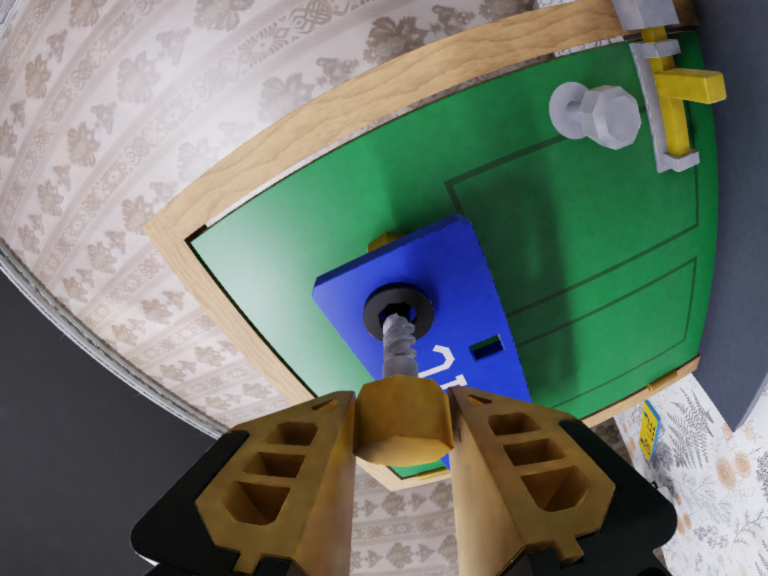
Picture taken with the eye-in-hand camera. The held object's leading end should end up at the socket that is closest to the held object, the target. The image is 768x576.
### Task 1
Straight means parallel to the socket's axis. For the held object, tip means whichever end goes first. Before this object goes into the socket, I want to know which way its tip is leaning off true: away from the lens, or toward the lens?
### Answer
Toward the lens
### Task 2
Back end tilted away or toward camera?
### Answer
away
